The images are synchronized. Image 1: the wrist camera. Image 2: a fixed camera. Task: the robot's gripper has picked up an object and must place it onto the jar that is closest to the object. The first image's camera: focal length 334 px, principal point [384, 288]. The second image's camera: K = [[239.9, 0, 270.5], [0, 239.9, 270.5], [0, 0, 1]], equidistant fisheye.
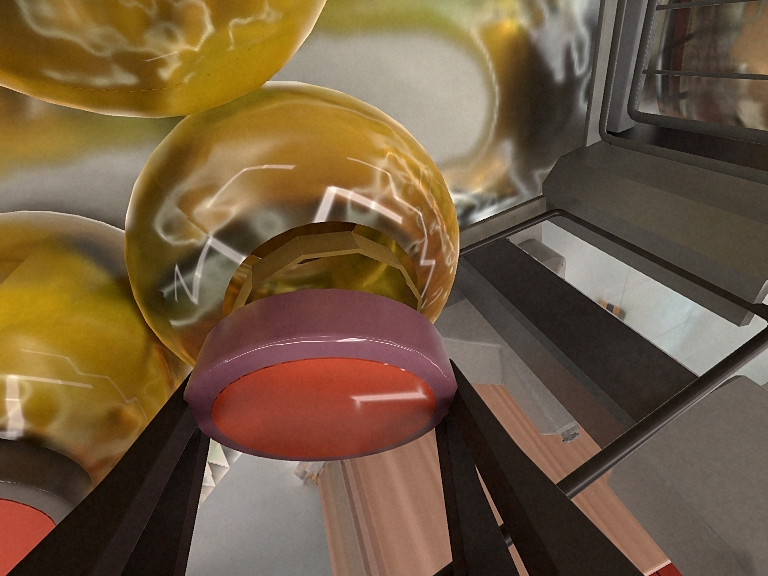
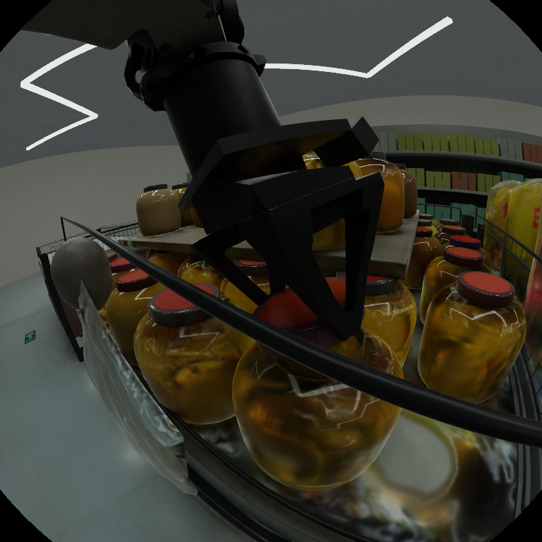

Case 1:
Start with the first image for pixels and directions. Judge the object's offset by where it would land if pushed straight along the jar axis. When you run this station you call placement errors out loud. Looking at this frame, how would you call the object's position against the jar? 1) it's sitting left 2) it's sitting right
1
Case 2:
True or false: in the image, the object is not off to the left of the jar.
False
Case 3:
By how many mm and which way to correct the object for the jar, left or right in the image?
4.9 mm right
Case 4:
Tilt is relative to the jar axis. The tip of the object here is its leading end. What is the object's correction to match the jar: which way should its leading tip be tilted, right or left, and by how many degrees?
Left, 14 degrees
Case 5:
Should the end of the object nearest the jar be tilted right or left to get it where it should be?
left
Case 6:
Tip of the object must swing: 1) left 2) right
1
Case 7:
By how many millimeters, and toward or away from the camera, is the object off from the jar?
4.5 mm away from the camera.
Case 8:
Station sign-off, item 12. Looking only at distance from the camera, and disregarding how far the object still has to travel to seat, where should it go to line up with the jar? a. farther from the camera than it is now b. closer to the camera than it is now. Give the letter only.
b
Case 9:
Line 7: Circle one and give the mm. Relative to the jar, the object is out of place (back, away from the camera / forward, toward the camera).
Back, away from the camera, 4.5 mm
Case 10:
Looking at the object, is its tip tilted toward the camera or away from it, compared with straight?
toward
